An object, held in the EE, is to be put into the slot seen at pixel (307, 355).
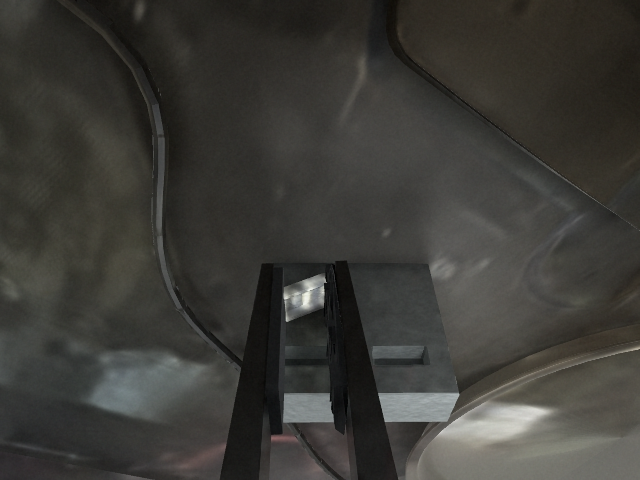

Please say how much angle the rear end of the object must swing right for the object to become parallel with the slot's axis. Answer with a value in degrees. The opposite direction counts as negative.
+1.8
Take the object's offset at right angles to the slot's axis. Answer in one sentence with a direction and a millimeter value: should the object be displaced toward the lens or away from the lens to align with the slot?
It should be displaced 11.6 mm toward the lens.
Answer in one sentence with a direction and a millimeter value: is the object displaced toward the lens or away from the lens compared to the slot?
It is displaced 11.6 mm away from the lens.
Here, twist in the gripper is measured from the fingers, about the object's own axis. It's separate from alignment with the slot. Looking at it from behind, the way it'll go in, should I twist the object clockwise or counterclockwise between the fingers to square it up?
clockwise
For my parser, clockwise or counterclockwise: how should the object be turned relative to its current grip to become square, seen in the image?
clockwise
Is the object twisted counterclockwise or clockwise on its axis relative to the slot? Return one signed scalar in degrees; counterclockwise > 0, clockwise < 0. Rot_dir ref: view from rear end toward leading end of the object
+24.6
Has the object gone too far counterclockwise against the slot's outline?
Yes
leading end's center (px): (305, 310)
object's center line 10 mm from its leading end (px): (305, 290)
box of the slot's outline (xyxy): [278, 345, 336, 365]
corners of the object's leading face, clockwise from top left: (281, 313), (324, 297), (330, 306), (286, 323)
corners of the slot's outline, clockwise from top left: (279, 346), (335, 345), (336, 365), (278, 365)
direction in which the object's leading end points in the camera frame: [0.01, 0.72, 0.69]
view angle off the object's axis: 37.9 degrees
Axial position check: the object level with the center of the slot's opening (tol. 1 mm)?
no
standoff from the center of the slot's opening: 9.2 mm
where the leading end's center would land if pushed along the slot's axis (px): (305, 326)
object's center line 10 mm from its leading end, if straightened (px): (306, 290)
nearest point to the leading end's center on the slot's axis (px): (307, 339)
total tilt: 1.8 degrees
